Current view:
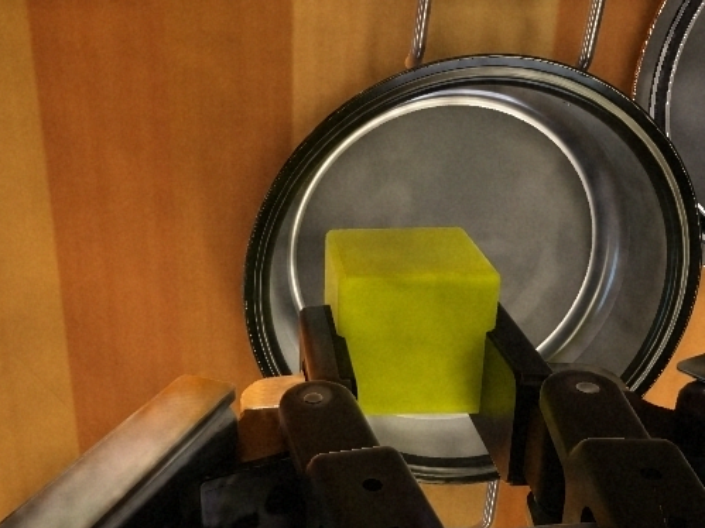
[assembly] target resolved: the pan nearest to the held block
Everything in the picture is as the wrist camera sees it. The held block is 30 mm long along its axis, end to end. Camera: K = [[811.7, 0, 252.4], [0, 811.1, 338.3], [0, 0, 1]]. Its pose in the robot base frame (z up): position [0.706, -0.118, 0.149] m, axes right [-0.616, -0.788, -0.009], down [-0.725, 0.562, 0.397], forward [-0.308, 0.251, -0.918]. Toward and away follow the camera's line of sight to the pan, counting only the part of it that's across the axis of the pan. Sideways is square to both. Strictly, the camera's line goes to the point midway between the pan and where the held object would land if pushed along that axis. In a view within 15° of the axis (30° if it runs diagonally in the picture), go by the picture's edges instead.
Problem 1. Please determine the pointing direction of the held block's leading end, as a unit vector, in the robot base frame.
[0.03, -0.01, -1.00]
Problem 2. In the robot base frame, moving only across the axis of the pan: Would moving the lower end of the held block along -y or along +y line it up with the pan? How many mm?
13.2 mm -y
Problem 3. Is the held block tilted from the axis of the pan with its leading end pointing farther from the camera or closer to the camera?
Closer
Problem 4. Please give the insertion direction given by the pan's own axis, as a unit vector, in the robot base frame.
[0.00, 0.00, -1.00]
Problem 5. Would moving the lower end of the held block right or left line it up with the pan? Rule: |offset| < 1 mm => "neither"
Right
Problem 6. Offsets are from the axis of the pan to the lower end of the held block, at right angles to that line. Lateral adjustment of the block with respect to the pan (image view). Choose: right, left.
Right
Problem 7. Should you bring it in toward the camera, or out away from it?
Out away from it
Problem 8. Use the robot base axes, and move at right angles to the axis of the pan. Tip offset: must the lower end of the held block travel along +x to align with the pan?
No
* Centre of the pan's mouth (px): [469, 293]
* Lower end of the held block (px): [390, 290]
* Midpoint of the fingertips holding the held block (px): [396, 339]
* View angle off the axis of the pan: 24.6 deg
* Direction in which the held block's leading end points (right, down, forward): [-0.01, -0.42, 0.91]
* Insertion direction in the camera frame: [0.01, -0.40, 0.92]
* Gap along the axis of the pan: 2.3 mm
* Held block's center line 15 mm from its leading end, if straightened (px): [401, 316]
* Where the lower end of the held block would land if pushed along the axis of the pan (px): [389, 287]
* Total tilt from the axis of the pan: 1.8 deg
